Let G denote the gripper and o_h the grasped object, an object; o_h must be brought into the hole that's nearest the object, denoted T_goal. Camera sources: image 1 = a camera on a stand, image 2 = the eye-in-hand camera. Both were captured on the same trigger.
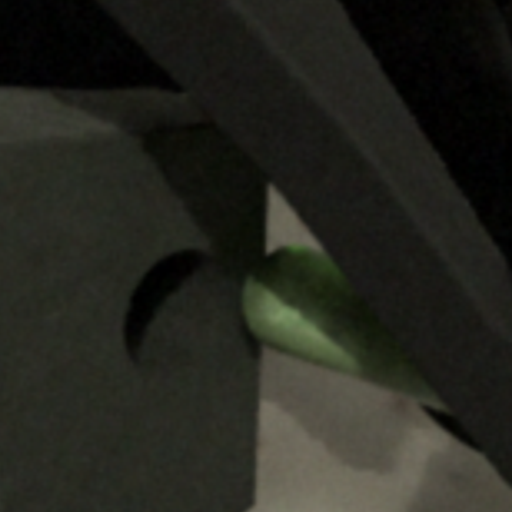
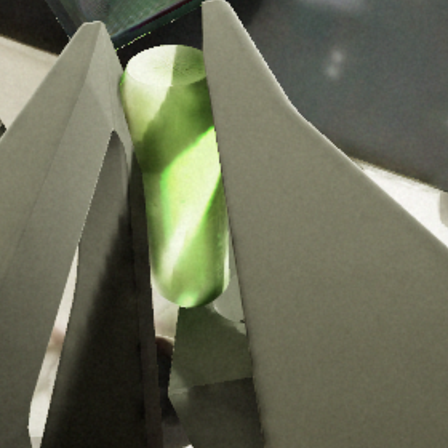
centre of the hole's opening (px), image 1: (181, 313)
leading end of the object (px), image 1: (276, 293)
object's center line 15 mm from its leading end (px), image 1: (358, 316)
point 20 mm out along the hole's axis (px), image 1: (322, 369)
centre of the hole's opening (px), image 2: (256, 294)
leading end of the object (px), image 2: (191, 288)
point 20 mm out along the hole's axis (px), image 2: (230, 209)
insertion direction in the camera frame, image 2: [0.24, 0.77, 0.59]
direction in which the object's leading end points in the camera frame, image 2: [0.00, 0.68, 0.74]
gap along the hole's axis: 5.1 mm
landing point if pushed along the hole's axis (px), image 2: (199, 307)
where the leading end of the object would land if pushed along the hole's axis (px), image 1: (245, 281)

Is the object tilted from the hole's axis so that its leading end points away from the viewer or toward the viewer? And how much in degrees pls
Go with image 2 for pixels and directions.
away, 14 degrees

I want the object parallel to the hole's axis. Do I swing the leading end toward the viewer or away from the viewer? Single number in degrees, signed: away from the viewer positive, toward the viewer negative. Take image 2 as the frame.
-14

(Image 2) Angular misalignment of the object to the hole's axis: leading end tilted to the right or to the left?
left

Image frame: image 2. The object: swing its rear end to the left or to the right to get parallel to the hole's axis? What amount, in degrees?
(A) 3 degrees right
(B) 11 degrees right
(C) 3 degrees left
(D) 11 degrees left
D

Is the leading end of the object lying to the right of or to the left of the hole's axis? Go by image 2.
left

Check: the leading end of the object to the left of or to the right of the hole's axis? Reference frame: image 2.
left

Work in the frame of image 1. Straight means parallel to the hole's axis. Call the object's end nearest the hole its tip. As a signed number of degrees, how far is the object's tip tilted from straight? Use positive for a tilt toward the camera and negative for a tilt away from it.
-17°
